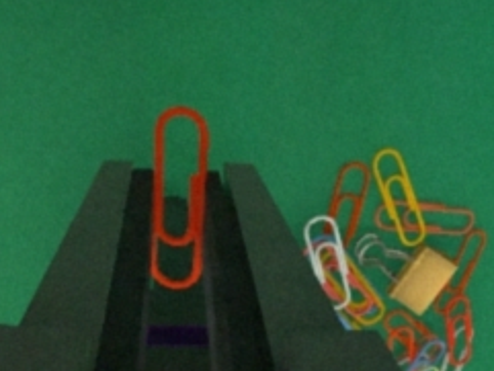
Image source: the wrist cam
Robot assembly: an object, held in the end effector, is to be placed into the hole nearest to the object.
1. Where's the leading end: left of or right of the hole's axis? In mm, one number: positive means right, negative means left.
-2
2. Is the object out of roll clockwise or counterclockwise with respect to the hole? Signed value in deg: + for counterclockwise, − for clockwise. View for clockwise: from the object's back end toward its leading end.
-16
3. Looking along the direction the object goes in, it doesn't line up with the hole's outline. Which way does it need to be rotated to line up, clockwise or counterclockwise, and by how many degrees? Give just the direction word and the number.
counterclockwise 16
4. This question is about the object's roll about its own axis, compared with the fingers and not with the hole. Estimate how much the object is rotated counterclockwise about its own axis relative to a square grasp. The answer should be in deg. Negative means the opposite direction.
-14
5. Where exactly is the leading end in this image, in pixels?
(173, 288)
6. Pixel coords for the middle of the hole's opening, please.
(182, 335)
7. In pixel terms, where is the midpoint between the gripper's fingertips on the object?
(177, 208)
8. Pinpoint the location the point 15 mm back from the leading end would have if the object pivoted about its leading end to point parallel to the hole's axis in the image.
(176, 195)
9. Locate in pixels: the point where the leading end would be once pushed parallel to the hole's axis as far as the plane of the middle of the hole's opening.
(171, 334)
